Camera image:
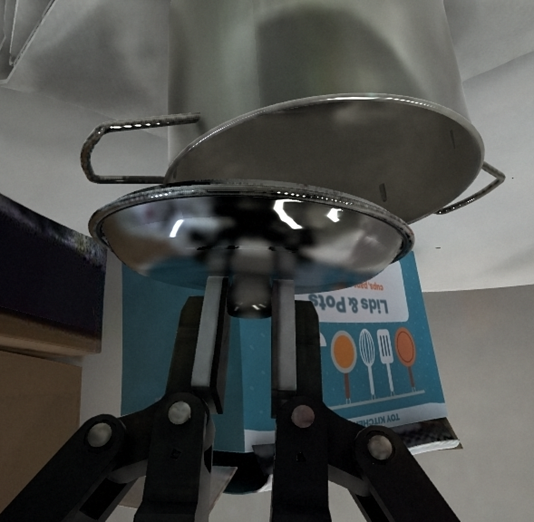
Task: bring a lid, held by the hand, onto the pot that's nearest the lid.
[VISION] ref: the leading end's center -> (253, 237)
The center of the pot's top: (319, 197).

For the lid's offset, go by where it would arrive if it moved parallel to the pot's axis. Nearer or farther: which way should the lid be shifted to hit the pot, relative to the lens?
Nearer

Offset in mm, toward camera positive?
-9.8 mm

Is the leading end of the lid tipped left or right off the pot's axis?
Right

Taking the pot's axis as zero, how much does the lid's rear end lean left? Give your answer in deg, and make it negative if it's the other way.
+6

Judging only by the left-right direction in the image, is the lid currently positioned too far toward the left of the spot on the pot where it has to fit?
Yes

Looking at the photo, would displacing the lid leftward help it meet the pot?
No

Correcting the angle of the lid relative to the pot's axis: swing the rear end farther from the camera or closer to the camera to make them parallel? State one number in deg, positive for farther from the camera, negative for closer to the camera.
-4

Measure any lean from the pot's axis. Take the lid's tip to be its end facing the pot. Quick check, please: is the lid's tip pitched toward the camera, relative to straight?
Yes

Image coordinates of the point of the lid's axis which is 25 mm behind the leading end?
(250, 315)

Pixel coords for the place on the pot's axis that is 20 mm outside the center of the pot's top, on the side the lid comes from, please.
(326, 260)

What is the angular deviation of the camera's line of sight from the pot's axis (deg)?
65°

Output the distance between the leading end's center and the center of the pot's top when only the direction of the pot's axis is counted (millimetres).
7.0 mm

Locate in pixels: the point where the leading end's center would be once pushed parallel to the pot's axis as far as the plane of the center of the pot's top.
(252, 216)

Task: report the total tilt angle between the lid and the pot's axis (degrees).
7°
